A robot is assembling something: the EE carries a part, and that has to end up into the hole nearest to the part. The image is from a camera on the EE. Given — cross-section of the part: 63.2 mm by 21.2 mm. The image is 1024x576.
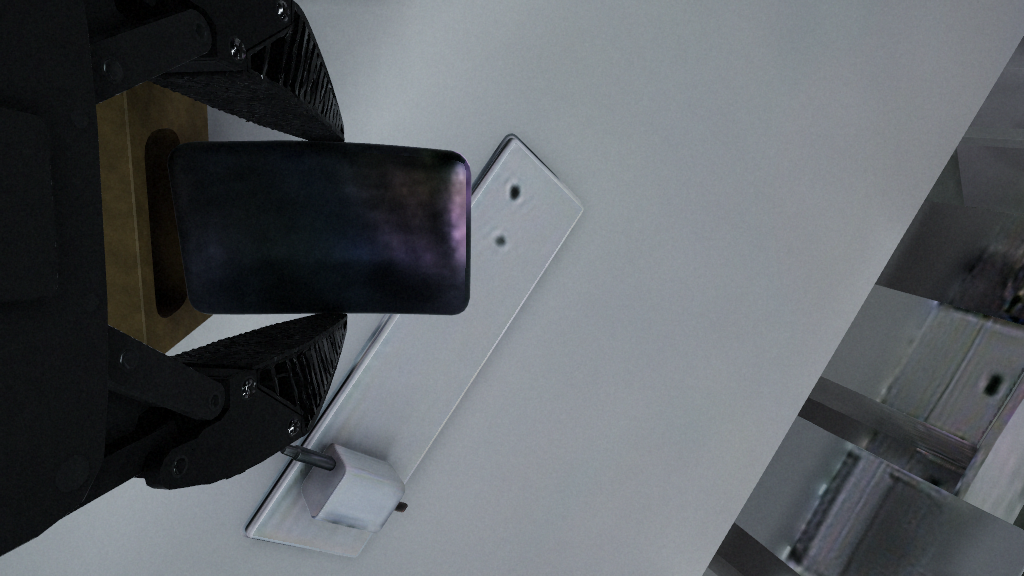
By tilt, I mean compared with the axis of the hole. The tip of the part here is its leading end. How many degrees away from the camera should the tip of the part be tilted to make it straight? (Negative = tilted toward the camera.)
-4°

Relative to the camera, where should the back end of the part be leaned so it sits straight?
Away from the camera

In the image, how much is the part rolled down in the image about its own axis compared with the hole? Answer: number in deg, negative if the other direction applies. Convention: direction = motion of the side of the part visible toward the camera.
-1

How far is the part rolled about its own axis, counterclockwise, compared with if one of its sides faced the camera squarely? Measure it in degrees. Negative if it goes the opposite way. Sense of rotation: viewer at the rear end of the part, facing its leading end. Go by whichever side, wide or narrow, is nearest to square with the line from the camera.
+10

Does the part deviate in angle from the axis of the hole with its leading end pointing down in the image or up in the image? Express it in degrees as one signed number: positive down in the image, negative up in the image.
+4

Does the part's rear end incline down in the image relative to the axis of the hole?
no
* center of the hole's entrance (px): (168, 225)
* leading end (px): (182, 227)
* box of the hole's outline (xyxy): [144, 127, 188, 317]
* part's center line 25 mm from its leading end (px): (253, 228)
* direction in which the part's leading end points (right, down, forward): [-1.00, -0.02, -0.07]
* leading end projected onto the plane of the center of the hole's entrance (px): (168, 226)
